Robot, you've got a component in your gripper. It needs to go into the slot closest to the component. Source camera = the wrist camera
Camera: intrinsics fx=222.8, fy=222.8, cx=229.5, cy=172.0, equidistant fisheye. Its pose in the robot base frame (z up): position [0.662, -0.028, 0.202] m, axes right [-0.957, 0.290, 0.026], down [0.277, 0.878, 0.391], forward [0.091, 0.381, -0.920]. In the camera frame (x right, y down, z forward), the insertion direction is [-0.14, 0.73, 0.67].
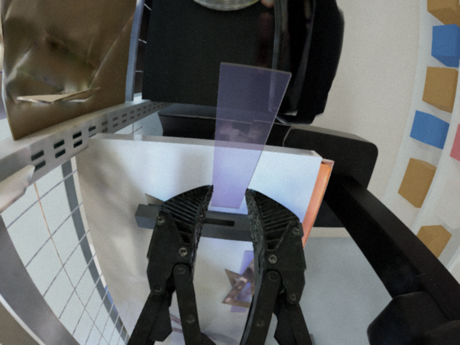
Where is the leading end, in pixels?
[225, 206]

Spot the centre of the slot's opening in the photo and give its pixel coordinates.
[218, 222]

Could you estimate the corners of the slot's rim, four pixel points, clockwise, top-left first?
[201, 217], [234, 221], [234, 226], [201, 222]

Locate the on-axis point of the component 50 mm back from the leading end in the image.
[229, 186]

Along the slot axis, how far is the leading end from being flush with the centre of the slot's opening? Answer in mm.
11 mm

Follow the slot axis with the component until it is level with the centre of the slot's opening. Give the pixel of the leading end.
[223, 213]

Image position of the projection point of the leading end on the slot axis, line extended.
[219, 215]

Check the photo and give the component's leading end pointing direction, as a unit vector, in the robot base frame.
[0.30, 0.72, -0.63]

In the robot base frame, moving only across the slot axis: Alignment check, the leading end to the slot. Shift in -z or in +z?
+z

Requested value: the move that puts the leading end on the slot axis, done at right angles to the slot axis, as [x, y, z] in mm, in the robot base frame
[6.4, 1.4, 11.0]

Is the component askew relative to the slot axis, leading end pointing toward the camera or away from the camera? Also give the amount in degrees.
Away, 19°

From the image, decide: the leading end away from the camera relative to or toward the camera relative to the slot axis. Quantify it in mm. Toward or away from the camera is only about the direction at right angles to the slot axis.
Away, 12 mm

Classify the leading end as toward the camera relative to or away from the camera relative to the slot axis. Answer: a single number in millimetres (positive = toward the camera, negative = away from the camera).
-12

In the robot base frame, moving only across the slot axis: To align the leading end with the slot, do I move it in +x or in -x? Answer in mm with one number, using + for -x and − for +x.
-6

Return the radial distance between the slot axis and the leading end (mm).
13 mm
